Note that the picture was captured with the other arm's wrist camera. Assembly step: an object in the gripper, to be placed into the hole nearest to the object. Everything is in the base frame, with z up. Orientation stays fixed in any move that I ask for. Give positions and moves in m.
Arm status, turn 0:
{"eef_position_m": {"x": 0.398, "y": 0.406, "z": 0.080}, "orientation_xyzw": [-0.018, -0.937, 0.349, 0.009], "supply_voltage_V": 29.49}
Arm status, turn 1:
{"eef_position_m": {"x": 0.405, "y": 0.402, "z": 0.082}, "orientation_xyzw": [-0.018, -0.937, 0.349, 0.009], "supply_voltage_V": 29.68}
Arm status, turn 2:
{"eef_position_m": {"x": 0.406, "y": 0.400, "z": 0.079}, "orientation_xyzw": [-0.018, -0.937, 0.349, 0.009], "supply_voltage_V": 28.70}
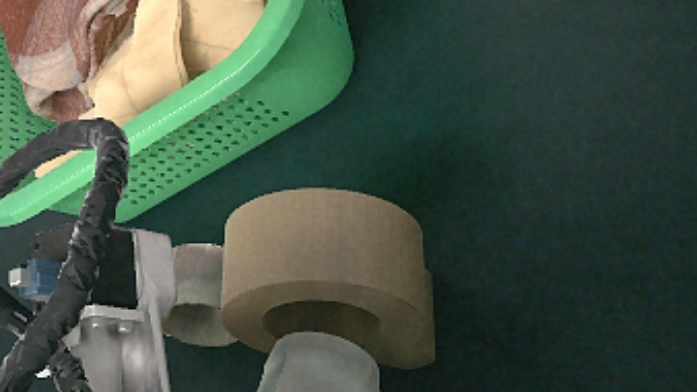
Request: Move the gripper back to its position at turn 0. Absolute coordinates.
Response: {"x": 0.398, "y": 0.406, "z": 0.080}
